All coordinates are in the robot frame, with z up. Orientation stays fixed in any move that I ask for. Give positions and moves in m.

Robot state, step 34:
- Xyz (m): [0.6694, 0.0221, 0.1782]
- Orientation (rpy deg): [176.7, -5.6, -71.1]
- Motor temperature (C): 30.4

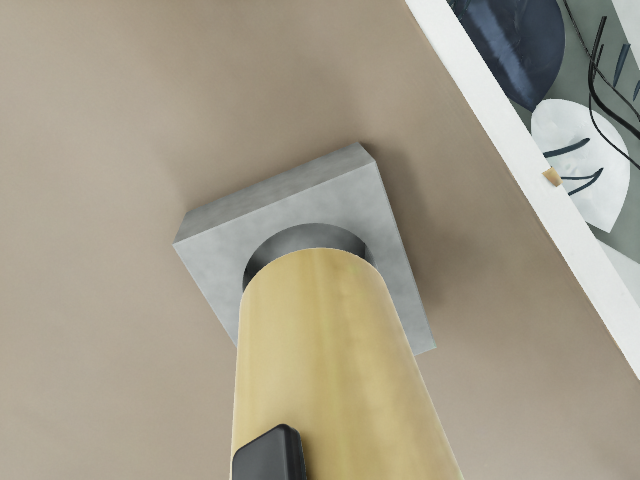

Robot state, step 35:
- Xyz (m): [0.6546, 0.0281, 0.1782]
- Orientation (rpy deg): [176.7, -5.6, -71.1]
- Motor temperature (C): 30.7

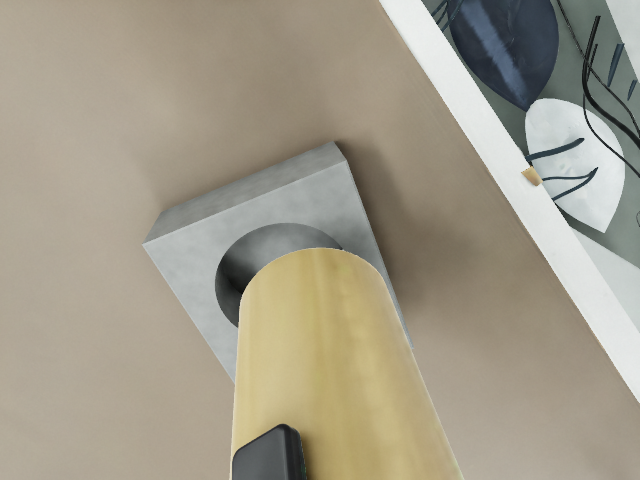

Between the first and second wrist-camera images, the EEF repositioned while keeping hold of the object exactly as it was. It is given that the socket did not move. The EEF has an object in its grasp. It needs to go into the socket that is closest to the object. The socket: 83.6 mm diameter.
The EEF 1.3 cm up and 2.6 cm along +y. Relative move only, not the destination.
[0.0000, 0.0260, 0.0130]
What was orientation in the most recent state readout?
[176.7, -5.6, -71.1]
